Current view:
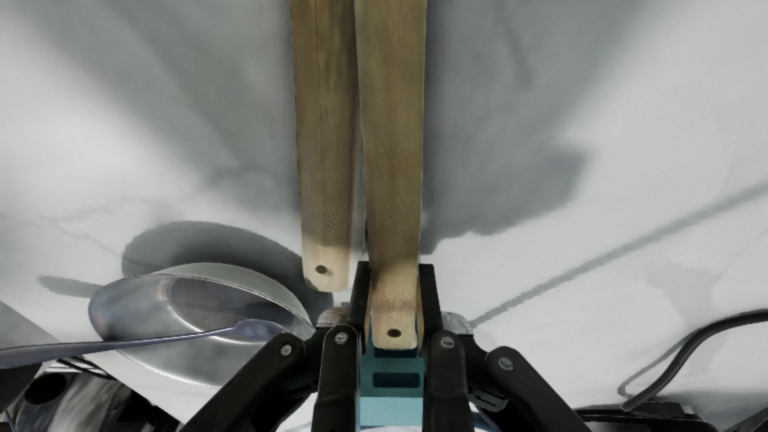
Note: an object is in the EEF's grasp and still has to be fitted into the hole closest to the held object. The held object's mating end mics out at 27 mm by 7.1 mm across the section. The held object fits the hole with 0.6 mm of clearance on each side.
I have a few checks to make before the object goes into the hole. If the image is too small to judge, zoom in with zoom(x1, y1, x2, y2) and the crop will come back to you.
zoom(310, 230, 450, 370)
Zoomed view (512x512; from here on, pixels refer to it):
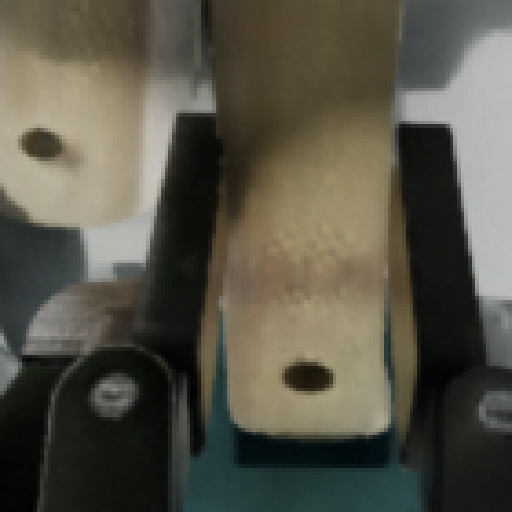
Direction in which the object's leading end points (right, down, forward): [0.02, 0.83, 0.56]
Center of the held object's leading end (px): (311, 424)
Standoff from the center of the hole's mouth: 3.0 mm

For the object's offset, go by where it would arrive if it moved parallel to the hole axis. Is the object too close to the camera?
No.

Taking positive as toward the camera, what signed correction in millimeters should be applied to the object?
+1.7 mm
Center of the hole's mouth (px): (312, 443)
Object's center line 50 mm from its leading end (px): (311, 228)

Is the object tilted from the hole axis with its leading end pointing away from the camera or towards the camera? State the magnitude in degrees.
Towards, 2°
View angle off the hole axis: 27°

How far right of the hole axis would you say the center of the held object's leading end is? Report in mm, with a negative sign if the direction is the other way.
-0.2
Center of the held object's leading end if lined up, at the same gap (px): (312, 434)
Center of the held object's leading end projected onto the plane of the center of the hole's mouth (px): (311, 433)
